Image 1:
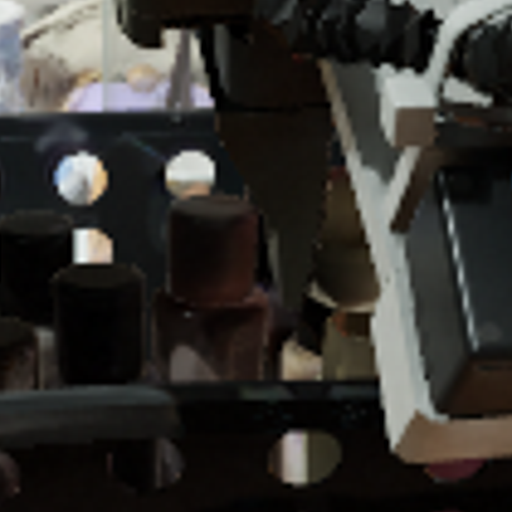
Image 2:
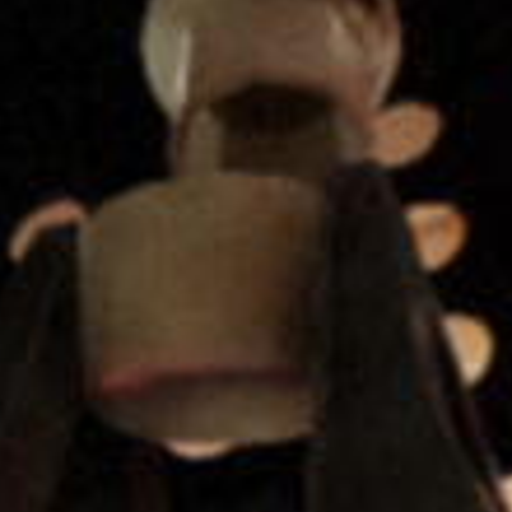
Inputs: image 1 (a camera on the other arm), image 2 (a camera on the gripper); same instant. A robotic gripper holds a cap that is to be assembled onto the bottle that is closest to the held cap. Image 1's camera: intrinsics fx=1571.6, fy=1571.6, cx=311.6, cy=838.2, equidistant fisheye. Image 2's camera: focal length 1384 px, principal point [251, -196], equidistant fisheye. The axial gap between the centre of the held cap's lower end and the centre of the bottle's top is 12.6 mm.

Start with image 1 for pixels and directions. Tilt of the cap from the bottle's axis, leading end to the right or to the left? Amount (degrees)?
left, 2 degrees
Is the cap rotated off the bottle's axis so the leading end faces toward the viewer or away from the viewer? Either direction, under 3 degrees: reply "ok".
away
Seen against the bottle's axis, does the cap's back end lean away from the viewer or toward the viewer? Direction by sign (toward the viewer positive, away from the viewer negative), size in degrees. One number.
25
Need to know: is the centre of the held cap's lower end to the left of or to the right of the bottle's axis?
left
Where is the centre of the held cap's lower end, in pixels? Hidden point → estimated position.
[357, 268]
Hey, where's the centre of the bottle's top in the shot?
[377, 323]
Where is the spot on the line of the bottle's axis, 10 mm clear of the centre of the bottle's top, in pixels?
[381, 282]
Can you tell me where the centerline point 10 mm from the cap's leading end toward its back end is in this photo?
[361, 237]
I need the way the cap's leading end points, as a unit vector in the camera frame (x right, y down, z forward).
[-0.07, 0.38, 0.92]
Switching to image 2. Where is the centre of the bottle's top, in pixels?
[270, 153]
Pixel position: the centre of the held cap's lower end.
[215, 228]
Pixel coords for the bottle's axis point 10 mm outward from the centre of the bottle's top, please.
[270, 211]
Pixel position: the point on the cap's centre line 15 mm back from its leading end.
[222, 366]
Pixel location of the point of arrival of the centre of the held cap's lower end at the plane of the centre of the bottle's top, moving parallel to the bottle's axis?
[219, 153]
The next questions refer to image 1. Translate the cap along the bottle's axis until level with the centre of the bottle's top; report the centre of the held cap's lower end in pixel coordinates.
[352, 320]
